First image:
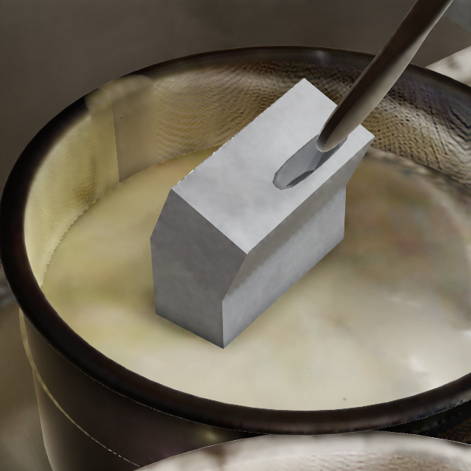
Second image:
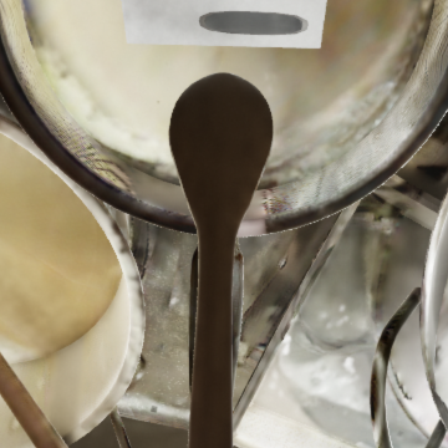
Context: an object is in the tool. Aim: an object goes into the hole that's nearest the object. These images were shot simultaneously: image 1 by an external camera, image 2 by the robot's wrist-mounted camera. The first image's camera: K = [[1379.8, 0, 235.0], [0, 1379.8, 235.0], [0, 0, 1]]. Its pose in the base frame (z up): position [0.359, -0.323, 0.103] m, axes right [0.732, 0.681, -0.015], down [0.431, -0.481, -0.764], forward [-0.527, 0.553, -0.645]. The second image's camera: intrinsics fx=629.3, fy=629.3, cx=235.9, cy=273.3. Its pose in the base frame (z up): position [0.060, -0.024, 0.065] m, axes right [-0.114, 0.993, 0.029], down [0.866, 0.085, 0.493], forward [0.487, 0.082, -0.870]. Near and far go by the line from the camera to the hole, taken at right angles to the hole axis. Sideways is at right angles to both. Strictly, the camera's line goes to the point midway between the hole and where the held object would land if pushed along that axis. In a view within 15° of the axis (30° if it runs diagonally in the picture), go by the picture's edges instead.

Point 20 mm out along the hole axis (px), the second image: [253, 51]
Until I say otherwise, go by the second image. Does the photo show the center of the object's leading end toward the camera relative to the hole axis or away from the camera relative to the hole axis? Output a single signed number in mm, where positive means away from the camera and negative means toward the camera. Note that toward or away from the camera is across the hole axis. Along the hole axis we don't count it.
6.9
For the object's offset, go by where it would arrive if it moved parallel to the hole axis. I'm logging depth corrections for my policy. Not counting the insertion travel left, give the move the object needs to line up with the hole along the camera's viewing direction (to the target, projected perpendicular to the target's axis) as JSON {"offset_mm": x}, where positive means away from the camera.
{"offset_mm": -6.9}
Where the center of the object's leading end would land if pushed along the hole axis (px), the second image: [225, 38]
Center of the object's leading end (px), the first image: [331, 141]
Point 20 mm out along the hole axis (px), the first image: [329, 123]
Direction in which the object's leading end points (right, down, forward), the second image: [0.01, -0.84, 0.54]
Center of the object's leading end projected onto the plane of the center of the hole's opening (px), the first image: [307, 184]
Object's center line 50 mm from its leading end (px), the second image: [221, 173]
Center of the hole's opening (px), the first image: [311, 156]
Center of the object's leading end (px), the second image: [223, 76]
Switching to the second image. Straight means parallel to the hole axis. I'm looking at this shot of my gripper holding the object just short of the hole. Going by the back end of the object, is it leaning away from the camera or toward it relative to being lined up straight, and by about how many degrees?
Away from the camera, 5°
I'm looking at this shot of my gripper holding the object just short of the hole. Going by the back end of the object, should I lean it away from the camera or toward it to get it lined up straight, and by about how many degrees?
Toward the camera, 5°
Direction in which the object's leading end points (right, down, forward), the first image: [-0.35, 0.48, 0.80]
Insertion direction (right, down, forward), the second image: [0.02, -0.79, 0.61]
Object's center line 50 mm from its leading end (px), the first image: [393, 58]
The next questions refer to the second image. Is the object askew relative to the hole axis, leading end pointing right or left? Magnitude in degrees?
Left, 1 degree
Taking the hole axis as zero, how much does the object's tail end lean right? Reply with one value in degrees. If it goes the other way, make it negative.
1
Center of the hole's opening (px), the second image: [253, 23]
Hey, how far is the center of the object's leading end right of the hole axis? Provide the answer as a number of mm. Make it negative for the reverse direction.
-11.4
